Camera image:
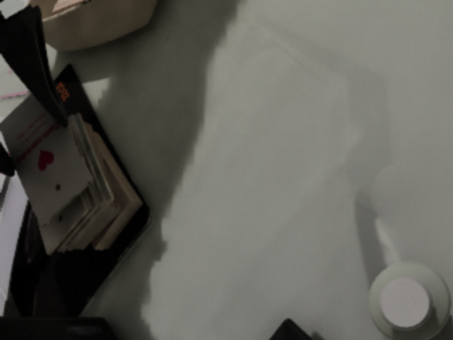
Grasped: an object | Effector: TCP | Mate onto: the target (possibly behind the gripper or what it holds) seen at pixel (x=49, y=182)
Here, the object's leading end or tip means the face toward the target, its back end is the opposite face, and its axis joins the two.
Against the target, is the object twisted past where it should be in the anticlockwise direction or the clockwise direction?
anticlockwise

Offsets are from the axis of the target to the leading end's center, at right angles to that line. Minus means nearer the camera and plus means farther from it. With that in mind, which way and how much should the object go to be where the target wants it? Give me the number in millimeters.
+7.8 mm

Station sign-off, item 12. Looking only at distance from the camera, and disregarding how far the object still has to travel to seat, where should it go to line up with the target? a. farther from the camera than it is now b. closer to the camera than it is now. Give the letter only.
a

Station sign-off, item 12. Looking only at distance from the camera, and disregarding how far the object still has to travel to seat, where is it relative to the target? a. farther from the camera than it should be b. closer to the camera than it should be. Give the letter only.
b

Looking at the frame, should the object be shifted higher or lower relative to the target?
Lower

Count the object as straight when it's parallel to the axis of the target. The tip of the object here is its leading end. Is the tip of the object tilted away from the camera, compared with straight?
Yes

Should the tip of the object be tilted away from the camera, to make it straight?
No

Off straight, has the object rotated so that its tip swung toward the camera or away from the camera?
Away from the camera
